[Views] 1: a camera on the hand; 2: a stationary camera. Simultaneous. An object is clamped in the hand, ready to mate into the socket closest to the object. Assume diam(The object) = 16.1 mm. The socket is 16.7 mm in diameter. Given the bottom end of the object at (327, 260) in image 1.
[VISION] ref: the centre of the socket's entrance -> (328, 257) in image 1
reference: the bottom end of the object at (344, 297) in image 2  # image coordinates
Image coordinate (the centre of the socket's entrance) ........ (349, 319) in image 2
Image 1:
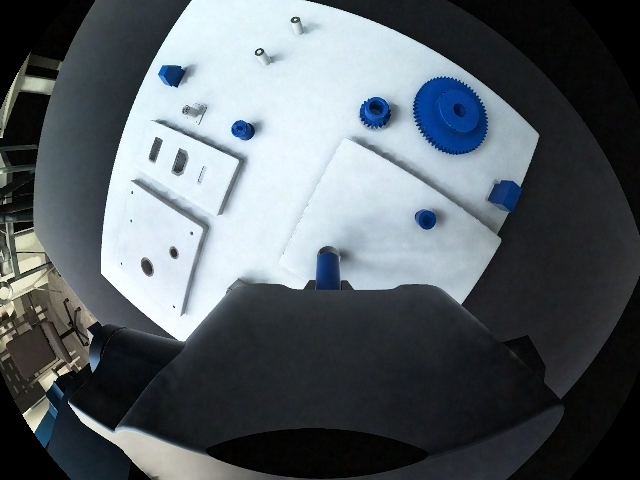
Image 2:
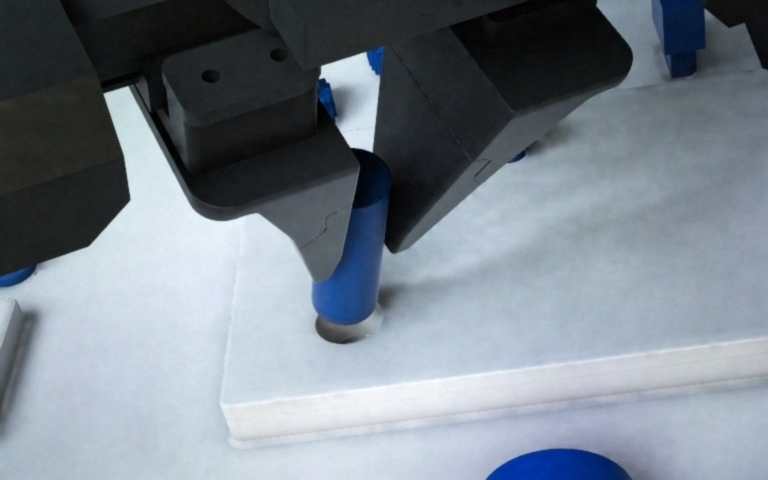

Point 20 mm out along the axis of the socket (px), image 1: (326, 266)
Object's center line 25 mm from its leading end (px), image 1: (327, 286)
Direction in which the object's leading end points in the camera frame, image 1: [0.03, -0.57, 0.82]
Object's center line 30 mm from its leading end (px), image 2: (349, 228)
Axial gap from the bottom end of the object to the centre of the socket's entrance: 7.2 mm
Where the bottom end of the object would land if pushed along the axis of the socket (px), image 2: (350, 319)
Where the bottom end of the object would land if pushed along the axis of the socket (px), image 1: (328, 257)
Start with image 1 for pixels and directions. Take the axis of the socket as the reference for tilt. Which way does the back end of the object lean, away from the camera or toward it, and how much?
Away from the camera, 20 degrees.
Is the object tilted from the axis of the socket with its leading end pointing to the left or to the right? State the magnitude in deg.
Left, 9°
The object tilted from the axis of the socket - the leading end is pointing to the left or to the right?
Left
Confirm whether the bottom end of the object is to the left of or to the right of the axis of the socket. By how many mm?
Right, 0.2 mm
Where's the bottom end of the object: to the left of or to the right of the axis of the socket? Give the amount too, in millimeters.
Right, 0.2 mm
